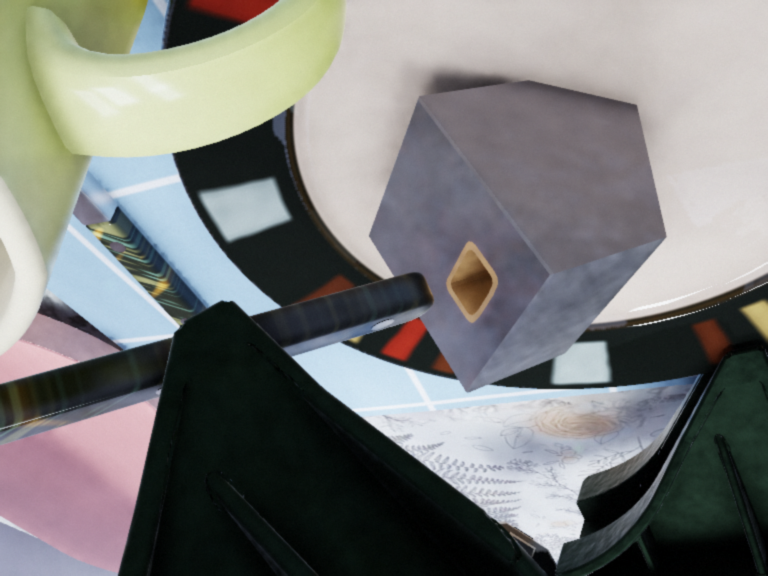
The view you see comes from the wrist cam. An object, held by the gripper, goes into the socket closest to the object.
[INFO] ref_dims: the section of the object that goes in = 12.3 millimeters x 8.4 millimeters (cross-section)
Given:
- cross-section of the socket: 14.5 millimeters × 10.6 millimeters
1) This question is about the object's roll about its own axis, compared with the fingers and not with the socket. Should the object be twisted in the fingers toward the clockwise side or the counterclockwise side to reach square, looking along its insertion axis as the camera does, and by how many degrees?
the counterclockwise side, 12.8 degrees
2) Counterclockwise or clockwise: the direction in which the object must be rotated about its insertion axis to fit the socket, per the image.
counterclockwise
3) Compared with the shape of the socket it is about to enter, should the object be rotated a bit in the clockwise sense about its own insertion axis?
No
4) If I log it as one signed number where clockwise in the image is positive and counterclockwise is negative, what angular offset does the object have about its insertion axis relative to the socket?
12.5°
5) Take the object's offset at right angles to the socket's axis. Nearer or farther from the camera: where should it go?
nearer
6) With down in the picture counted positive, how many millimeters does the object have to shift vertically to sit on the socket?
1 mm
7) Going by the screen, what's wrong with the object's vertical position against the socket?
It's high
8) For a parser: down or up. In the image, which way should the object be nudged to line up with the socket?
down
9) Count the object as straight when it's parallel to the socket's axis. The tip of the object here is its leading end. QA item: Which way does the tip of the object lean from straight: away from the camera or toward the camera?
The tip leans 3.5° toward the camera.
